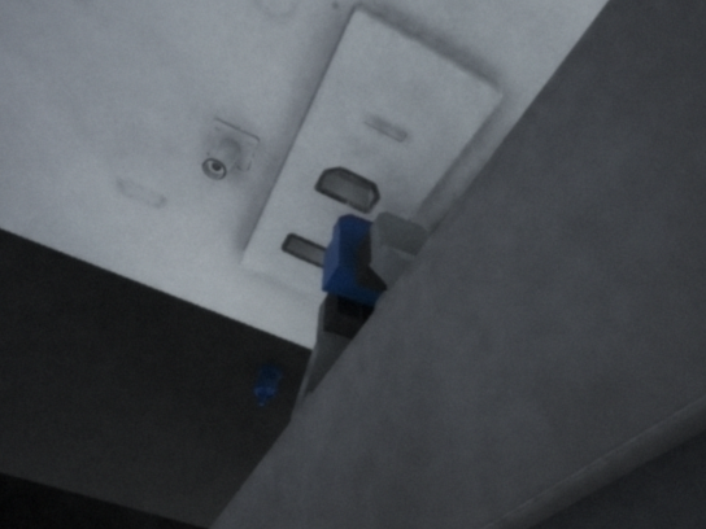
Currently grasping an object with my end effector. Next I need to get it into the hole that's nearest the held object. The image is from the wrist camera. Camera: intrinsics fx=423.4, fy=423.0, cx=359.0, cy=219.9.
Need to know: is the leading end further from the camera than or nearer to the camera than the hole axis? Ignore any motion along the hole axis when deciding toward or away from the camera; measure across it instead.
further
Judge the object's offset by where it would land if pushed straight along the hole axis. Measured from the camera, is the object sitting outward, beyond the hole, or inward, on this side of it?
Outward
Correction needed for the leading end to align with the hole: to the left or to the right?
left
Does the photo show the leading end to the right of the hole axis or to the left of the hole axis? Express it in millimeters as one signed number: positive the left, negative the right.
-6.9
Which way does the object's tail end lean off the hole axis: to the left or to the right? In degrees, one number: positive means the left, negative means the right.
-7
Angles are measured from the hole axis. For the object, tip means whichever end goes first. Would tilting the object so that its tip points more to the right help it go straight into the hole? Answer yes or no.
yes
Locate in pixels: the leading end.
(361, 228)
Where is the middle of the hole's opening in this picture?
(349, 189)
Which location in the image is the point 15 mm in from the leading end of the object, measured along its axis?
(362, 259)
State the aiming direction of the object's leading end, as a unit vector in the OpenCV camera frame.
[-0.01, -0.65, 0.76]
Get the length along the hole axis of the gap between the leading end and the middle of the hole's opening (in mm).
16.6
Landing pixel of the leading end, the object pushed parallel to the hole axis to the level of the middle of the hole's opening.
(366, 199)
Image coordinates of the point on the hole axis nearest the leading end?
(343, 216)
